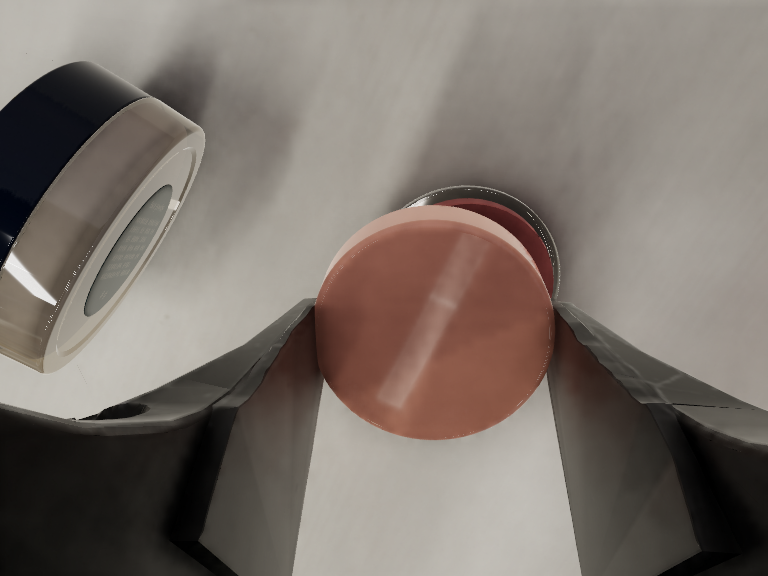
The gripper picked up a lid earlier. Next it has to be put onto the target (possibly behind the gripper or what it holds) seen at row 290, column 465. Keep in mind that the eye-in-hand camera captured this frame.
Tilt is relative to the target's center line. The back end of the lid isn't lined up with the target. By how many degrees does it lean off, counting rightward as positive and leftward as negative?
-4°

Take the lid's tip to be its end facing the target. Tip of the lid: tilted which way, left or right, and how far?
4° to the right

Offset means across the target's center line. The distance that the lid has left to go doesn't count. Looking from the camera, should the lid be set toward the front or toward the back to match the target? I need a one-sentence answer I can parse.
It should be set toward the back.

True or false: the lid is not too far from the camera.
True

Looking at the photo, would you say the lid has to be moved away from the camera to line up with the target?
Yes

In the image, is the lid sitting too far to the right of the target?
No

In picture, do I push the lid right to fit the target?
Yes
